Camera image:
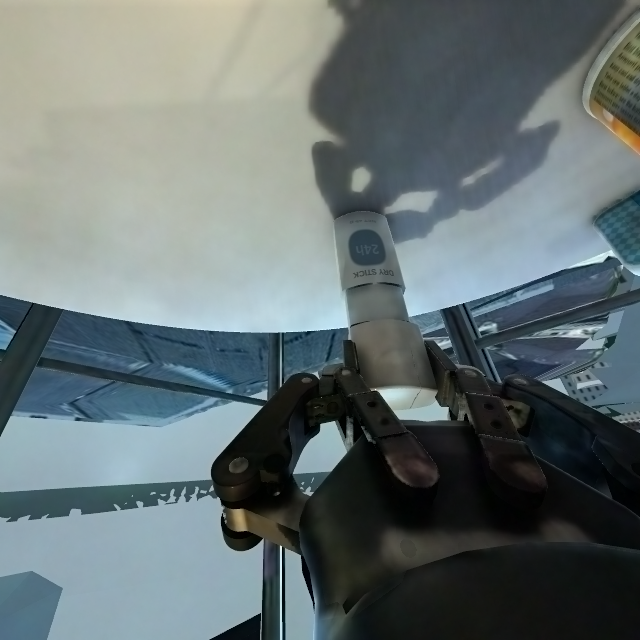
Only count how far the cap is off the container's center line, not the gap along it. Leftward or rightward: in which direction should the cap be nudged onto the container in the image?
Leftward

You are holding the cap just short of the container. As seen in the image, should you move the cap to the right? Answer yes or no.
No

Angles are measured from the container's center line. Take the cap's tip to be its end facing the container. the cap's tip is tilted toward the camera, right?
no

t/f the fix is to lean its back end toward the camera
false
